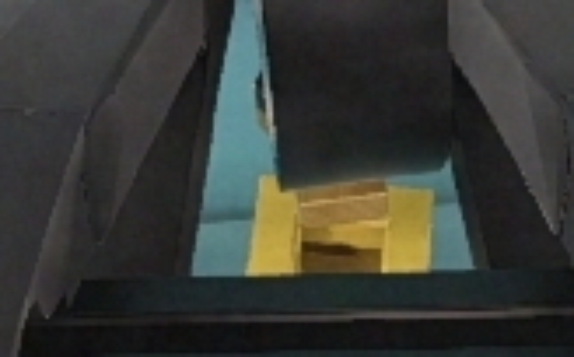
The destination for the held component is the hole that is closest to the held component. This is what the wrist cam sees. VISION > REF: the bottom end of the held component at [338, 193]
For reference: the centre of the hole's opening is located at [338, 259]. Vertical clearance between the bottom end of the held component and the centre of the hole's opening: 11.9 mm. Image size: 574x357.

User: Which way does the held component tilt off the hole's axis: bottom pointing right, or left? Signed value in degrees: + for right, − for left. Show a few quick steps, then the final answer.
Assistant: Bottom at [338, 193]
30 mm back along its center line: [334, 67]
If it were straight, that would be at [340, 71]
The difference has a component of 5.9 px left
At about 8.09 px/mm, that's 5.9 / 8.09 = 0.7 mm
Its top leans asin(0.7 / 30) = 1° that way, so its bottom points right
So: 1

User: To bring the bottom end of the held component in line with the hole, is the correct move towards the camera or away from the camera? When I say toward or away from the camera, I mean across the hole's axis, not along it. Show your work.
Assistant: Bottom at [338, 193], hole at [338, 259]
Gap along the axis ≈ 11.9 mm
Pushed straight in, it lands at [337, 234]
Its miss has a component of 24.6 px away from the camera
Scale that way ≈ 6.21 px/mm
Offset = 24.6 / 6.21 = 4.0 mm
So: towards

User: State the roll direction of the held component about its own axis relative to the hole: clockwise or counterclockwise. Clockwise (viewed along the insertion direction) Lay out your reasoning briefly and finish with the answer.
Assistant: Across its bottom, its midline runs from [299, 198] to [377, 188]
Matched to the hole, that would run from [299, 190] to [377, 196]
So it's rolled about 13° counterclockwise
So: counterclockwise
